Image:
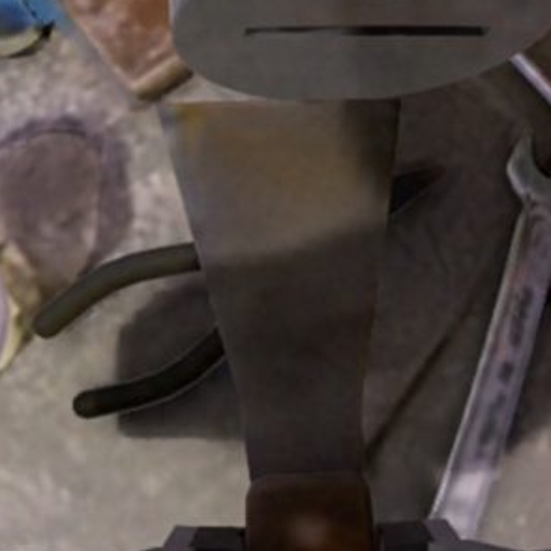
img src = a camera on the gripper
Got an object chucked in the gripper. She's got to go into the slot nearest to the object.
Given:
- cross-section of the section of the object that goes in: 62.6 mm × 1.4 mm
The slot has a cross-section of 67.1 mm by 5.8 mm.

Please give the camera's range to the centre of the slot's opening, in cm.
19.1 cm
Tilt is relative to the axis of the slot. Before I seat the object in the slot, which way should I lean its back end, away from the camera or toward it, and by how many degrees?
Away from the camera, by 16 degrees.
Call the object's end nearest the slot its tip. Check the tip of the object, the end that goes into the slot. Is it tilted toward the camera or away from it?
Away from it
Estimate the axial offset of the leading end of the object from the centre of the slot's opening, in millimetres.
17.5
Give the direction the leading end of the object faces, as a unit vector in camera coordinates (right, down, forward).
[-0.04, -0.91, 0.42]
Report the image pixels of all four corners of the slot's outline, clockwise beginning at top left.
(245, 28), (492, 27), (484, 36), (244, 38)
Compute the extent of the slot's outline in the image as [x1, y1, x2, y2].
[244, 27, 492, 38]
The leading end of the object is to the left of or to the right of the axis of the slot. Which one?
left
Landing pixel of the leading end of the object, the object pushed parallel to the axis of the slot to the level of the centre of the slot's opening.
(273, 39)
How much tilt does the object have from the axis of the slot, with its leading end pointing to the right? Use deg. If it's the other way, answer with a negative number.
0
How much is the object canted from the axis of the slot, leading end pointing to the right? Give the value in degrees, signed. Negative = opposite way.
0
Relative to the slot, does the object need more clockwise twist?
Yes.
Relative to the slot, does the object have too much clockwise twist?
No.
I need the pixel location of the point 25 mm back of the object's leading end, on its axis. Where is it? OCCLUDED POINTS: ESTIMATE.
(287, 185)
